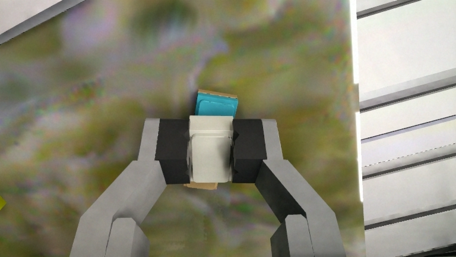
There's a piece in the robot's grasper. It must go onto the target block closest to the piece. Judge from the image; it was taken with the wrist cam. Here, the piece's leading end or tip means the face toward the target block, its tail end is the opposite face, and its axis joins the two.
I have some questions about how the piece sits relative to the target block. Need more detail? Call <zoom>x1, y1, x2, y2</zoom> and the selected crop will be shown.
<zoom>140, 80, 280, 220</zoom>
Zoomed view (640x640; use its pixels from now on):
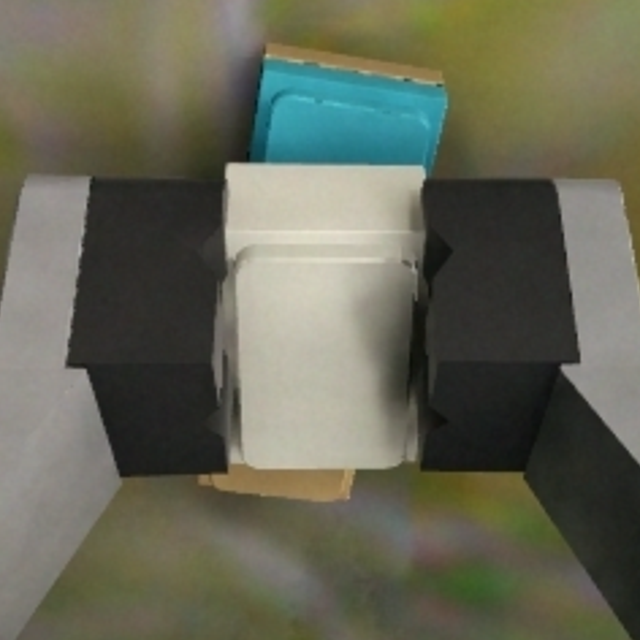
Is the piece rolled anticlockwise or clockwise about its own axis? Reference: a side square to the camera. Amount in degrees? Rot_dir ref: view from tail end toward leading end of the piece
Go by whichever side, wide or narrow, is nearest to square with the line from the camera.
clockwise, 1°
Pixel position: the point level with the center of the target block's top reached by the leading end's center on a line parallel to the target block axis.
(323, 259)
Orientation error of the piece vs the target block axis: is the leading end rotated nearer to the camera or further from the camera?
nearer
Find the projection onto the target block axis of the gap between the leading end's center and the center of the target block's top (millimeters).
3.8 mm
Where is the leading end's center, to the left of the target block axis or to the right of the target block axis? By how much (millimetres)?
left, 0.1 mm
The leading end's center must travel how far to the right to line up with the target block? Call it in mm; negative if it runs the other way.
0.1
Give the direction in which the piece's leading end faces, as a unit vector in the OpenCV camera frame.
[-0.05, -0.56, 0.82]
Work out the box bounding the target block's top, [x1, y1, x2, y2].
[224, 92, 436, 403]
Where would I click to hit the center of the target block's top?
(324, 259)
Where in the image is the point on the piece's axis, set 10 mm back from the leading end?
(324, 359)
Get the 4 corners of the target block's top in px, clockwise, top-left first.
(271, 92), (436, 118), (370, 403), (224, 385)
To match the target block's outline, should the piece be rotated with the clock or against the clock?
with
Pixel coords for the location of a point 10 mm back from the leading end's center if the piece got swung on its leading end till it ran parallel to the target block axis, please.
(324, 349)
